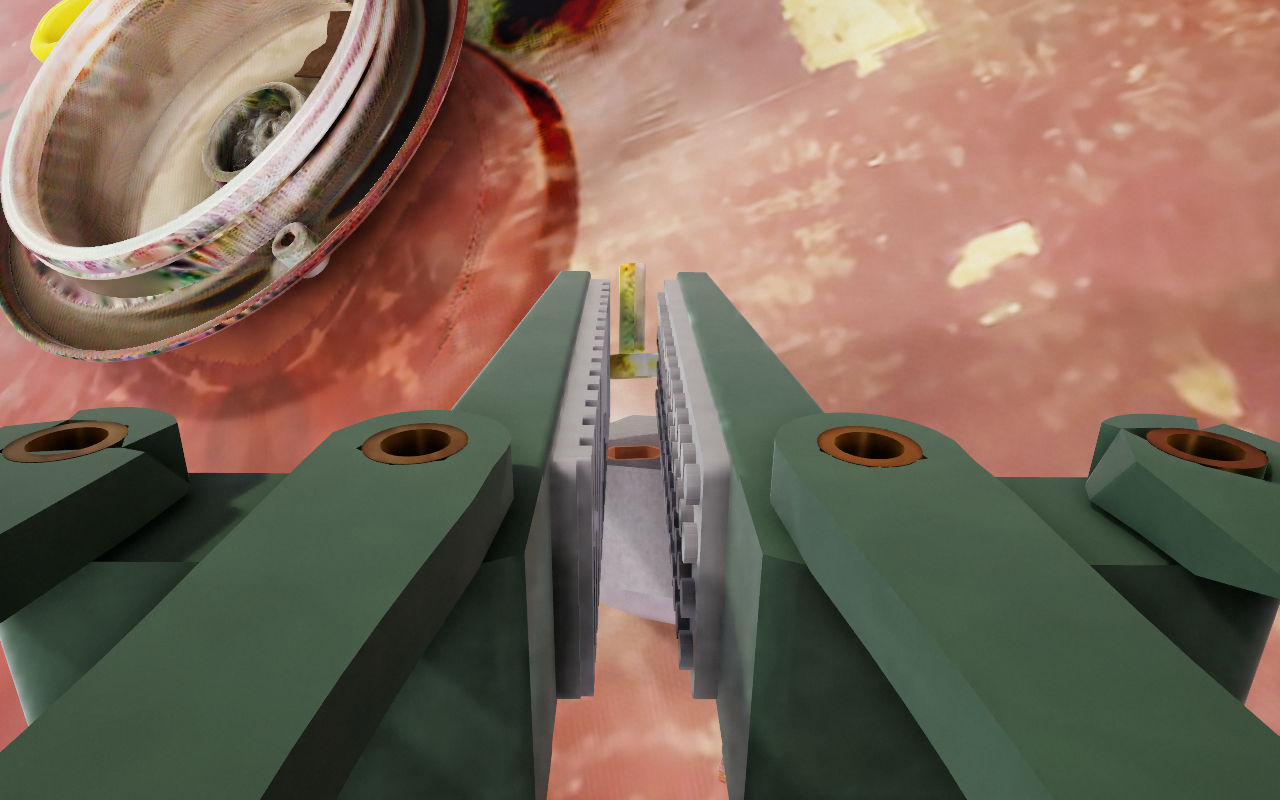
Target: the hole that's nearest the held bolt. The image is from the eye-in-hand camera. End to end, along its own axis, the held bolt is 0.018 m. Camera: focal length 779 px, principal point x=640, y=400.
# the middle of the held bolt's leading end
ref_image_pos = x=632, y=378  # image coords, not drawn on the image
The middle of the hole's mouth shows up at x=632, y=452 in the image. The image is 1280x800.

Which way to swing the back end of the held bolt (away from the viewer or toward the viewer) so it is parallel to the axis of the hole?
toward
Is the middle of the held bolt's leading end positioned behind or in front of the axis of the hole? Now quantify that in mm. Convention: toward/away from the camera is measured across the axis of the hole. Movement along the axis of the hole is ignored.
behind, 1 mm
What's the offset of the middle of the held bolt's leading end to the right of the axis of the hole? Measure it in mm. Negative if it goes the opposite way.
0
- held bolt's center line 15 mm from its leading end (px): x=628, y=281
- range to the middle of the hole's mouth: 12.2 cm
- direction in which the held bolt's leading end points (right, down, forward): [0.04, 1.00, 0.03]
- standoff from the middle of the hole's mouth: 12 mm
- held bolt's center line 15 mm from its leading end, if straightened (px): x=628, y=281
